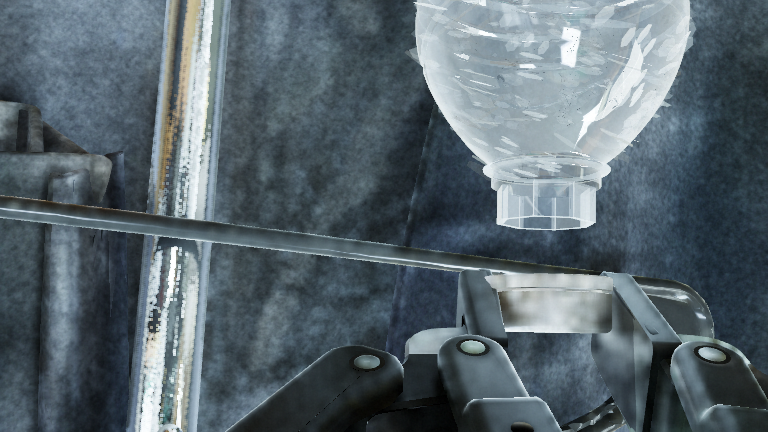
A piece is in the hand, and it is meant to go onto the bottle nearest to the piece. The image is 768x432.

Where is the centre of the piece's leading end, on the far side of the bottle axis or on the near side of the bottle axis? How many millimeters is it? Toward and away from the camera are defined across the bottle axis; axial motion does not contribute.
6.8 mm to the near side

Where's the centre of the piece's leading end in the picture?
(546, 278)

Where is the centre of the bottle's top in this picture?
(544, 223)

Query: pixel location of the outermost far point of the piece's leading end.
(546, 282)

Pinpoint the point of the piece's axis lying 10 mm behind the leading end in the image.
(546, 323)

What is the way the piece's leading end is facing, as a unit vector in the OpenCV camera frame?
[0.02, -0.99, 0.15]

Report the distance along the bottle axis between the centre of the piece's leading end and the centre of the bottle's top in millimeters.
13.4 mm

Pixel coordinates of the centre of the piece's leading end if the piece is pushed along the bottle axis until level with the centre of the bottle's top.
(547, 218)
